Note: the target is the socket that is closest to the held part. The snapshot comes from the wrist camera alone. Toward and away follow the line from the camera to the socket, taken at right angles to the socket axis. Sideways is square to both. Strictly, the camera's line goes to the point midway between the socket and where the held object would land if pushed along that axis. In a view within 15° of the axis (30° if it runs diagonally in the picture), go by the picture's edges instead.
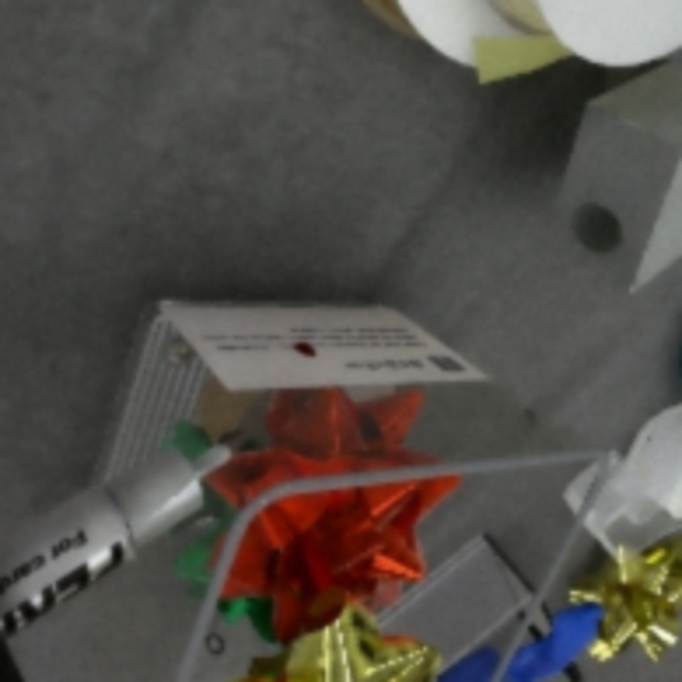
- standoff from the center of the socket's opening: 122.6 mm
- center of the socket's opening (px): [595, 228]
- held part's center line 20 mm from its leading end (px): [126, 511]
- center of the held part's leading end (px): [228, 449]
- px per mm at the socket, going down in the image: 4.0
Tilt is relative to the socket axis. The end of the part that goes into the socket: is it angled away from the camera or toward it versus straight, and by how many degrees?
Toward the camera, 5.6°
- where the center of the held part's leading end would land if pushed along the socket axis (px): [601, 211]
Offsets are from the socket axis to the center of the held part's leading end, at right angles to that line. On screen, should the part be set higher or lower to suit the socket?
lower
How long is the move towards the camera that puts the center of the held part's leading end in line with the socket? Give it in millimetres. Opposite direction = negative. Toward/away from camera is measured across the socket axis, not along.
-4.7
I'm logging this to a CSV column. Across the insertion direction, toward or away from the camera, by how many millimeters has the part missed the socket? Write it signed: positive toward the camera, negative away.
4.7
